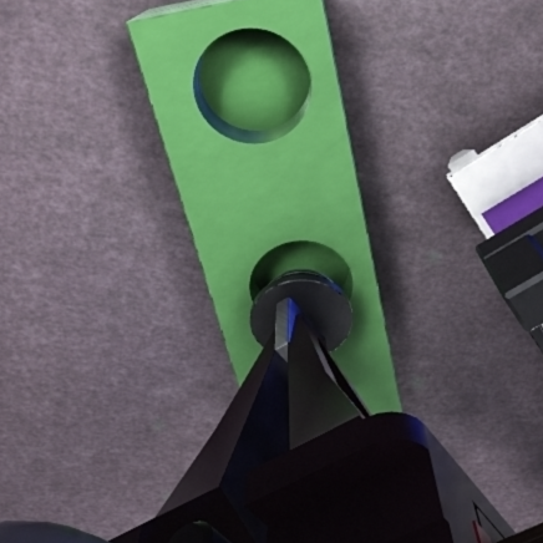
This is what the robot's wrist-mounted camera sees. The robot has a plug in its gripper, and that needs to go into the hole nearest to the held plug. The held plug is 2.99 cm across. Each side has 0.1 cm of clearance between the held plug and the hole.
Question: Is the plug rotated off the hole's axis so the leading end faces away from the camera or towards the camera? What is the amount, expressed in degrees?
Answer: Towards, 6 deg

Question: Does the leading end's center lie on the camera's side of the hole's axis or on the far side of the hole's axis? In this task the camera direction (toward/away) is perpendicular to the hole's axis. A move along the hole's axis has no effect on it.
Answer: Far side

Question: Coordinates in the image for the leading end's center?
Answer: [301, 296]

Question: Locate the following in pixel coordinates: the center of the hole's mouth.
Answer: [301, 286]

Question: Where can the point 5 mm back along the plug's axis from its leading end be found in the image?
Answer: [301, 306]

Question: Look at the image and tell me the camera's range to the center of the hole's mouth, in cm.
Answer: 19.8 cm

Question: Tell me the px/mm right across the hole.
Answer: 3.2

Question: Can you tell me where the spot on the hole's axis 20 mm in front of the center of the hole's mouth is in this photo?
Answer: [302, 324]

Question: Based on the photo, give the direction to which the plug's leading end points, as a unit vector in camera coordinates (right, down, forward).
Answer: [-0.05, -0.46, 0.89]

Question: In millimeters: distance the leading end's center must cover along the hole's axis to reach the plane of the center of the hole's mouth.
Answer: 1.2 mm

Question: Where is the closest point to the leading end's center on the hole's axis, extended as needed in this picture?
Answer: [301, 288]

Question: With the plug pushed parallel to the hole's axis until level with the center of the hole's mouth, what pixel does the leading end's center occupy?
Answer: [301, 293]
